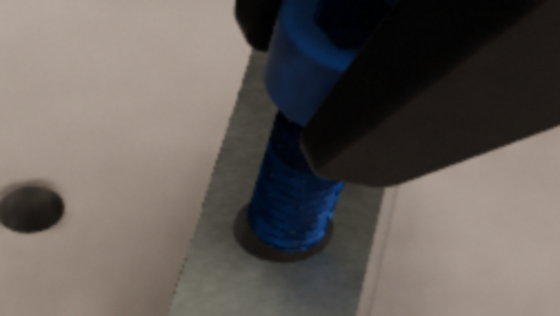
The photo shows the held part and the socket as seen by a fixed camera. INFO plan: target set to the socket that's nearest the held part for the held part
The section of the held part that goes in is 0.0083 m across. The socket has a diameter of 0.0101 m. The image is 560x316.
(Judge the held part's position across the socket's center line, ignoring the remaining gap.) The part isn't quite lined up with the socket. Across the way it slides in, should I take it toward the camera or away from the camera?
away
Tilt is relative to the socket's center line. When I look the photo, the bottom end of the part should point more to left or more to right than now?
right
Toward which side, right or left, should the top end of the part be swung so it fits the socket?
left
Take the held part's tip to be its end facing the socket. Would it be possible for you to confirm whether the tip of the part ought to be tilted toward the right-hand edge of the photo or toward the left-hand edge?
It ought to be tilted toward the right-hand edge.
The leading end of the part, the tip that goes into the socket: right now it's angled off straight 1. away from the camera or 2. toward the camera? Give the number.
1
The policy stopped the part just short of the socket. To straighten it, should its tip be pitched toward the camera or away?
Its tip should be pitched toward the camera.
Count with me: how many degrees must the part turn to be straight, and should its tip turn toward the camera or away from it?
7.4 degrees, toward the camera.
